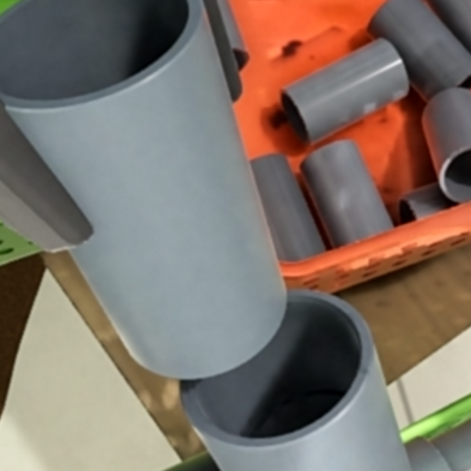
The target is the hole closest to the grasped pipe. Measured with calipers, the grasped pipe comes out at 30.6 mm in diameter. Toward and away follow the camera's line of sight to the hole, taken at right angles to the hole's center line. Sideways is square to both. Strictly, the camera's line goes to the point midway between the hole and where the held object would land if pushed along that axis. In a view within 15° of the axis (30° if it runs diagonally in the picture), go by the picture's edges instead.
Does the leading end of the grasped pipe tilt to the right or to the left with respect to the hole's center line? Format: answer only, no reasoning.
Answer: left
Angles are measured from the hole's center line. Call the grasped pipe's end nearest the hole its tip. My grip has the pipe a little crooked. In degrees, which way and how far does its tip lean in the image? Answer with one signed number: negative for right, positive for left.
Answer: 3°
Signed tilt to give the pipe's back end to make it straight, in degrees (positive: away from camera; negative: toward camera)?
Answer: +6°
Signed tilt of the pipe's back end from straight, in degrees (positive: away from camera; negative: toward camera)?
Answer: -6°
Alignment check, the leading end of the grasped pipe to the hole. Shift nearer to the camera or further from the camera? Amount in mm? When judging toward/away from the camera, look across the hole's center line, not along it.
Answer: nearer, 7.8 mm
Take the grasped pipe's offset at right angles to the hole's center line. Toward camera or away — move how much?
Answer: 7.8 mm toward the camera.
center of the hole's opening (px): [274, 362]
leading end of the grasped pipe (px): [203, 308]
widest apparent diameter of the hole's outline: 176 px
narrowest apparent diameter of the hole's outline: 131 px
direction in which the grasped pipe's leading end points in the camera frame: [0.15, 0.60, 0.79]
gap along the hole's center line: 12.8 mm
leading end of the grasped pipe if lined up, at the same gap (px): [253, 318]
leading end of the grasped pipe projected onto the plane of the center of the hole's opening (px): [226, 352]
